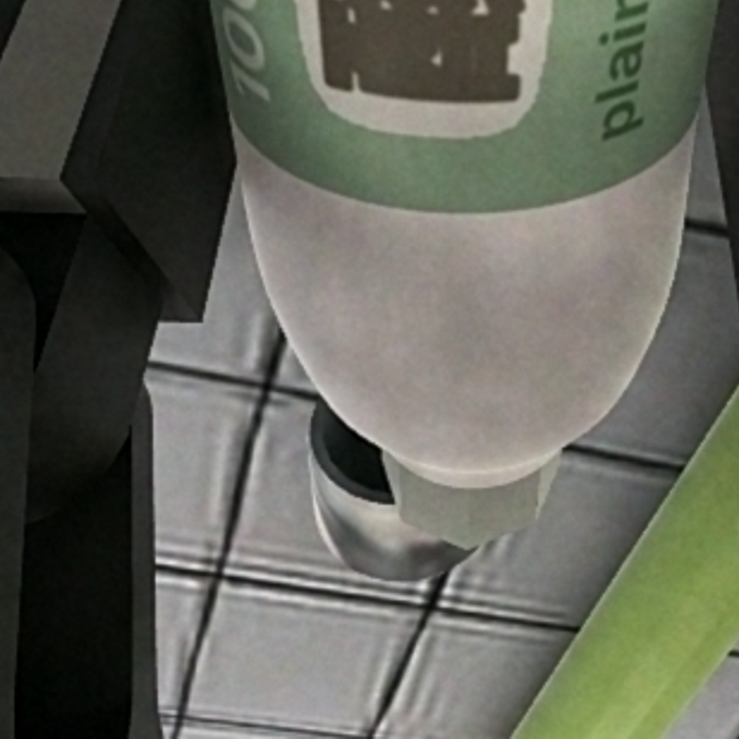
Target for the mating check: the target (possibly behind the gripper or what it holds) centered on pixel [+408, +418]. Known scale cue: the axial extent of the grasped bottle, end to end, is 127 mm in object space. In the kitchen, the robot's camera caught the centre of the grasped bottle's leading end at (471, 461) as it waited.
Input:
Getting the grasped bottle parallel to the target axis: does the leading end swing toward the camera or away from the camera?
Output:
Toward
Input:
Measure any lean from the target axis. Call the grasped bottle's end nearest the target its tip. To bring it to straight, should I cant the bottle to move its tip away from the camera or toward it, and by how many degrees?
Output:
Tip toward the camera, 4°
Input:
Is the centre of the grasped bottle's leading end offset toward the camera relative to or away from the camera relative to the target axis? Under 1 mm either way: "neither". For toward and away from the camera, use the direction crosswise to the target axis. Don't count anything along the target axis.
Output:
Toward
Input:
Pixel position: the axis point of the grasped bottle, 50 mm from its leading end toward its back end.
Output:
(476, 97)
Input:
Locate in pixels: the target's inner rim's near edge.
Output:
(407, 494)
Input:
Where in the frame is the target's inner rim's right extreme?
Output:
(492, 411)
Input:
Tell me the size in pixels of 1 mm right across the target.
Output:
7.9
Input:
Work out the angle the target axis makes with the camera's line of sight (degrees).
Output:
40 deg
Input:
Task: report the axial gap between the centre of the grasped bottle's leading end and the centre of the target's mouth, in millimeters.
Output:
5.9 mm
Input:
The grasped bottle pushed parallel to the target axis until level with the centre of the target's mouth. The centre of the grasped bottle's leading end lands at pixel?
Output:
(471, 496)
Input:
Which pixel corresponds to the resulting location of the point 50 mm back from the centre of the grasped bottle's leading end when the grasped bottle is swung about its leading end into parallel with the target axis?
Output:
(469, 77)
